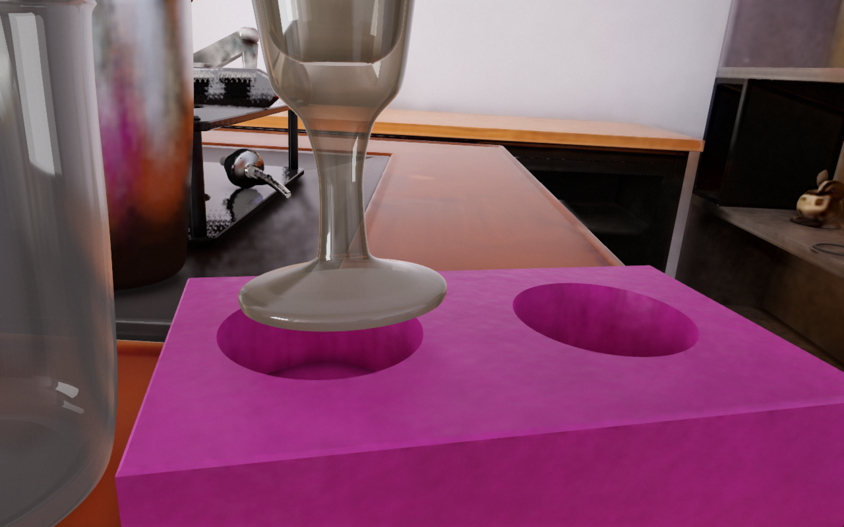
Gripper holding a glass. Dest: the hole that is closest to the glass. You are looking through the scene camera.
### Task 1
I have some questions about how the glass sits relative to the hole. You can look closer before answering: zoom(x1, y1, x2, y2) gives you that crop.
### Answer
zoom(50, 0, 570, 520)
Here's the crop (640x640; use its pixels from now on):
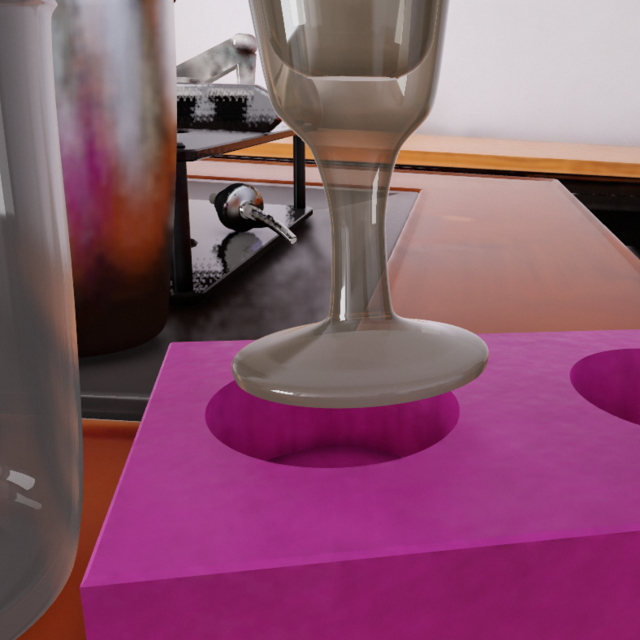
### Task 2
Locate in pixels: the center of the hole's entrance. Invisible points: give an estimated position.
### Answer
(336, 404)
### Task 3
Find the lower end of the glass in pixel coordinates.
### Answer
(363, 362)
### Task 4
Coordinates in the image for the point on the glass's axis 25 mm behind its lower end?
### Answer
(355, 211)
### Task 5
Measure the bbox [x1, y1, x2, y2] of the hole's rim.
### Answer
[204, 359, 460, 467]
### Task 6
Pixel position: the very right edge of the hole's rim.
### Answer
(458, 403)
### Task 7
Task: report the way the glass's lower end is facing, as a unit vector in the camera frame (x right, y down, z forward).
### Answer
[0.02, 0.97, 0.26]
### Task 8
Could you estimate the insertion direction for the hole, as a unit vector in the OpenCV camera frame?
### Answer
[-0.06, 0.95, 0.32]
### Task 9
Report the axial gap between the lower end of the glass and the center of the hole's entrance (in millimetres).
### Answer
8.7
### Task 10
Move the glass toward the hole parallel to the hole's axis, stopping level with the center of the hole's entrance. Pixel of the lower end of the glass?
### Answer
(362, 410)
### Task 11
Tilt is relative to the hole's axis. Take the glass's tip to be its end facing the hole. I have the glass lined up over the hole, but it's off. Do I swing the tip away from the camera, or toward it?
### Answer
Away from the camera.
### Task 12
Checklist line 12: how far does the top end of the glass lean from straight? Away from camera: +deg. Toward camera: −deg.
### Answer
4°
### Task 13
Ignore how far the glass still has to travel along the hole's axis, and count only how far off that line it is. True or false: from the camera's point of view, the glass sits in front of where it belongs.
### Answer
True
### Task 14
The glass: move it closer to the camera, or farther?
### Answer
Farther
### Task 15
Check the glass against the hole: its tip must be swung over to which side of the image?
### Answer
Left
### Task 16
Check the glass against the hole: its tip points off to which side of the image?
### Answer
Right
